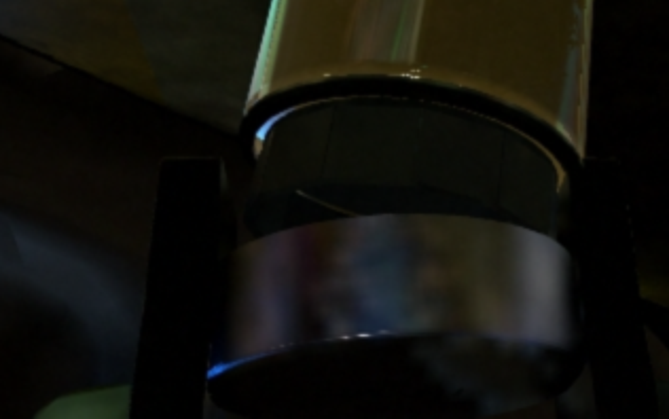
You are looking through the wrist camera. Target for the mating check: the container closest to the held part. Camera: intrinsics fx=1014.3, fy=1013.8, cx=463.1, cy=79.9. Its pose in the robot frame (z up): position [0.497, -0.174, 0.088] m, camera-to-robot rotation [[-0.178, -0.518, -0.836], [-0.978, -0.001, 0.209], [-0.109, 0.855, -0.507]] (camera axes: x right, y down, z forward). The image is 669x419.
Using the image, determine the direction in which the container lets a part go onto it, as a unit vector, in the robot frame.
[0.00, 0.00, -1.00]
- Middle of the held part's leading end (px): (393, 282)
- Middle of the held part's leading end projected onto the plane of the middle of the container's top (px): (398, 250)
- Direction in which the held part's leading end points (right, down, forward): [-0.06, -0.87, 0.50]
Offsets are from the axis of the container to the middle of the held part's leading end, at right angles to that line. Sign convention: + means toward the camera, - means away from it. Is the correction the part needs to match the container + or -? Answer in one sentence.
The correction is +.
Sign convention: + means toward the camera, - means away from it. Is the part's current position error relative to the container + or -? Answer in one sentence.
The error is -.
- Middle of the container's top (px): (399, 245)
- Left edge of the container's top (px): (243, 222)
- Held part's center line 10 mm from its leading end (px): (396, 367)
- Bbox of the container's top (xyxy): [244, 177, 554, 297]
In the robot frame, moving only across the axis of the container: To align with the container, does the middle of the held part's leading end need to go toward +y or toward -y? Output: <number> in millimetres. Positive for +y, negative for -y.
-1
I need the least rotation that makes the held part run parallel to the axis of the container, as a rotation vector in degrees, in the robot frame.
[-10, 3, 0]
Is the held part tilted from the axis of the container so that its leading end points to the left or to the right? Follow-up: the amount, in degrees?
Left, 10°
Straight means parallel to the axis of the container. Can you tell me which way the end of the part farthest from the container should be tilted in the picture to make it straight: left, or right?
Left
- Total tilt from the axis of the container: 10°
